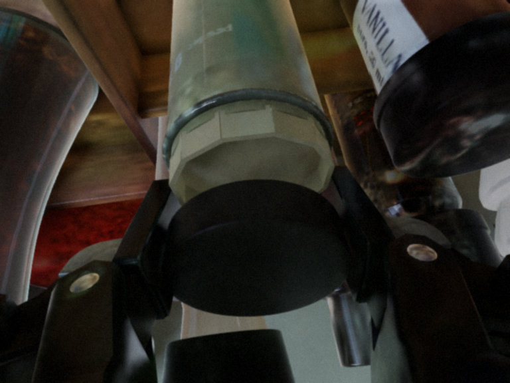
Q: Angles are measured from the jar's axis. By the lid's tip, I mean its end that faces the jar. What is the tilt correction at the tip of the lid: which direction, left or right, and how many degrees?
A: Left, 2°

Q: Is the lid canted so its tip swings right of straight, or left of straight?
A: Right

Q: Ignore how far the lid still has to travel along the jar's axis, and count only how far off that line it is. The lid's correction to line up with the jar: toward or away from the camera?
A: Toward

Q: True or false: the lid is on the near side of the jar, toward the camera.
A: False

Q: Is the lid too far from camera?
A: Yes

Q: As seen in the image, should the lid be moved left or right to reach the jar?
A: Right

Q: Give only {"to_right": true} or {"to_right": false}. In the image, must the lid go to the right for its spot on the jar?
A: {"to_right": true}

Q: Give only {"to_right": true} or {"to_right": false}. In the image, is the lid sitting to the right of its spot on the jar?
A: {"to_right": false}

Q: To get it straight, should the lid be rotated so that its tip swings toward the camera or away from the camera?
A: Toward the camera

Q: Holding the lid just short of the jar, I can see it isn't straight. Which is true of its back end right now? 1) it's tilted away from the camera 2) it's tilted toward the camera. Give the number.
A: 2

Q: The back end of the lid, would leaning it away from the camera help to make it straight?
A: Yes
